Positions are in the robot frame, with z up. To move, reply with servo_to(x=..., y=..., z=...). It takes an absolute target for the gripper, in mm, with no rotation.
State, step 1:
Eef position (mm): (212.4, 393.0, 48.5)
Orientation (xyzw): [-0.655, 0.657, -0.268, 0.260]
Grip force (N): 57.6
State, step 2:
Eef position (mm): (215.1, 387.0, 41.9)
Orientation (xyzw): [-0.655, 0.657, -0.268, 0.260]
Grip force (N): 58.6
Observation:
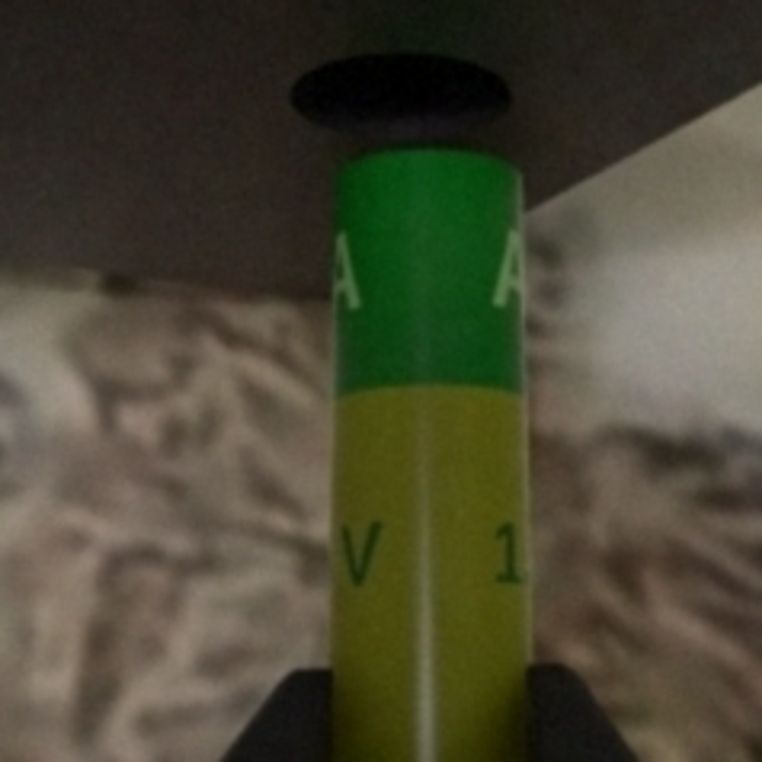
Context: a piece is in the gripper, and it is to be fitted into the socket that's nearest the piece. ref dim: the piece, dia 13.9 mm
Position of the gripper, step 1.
(212.4, 393.0, 48.5)
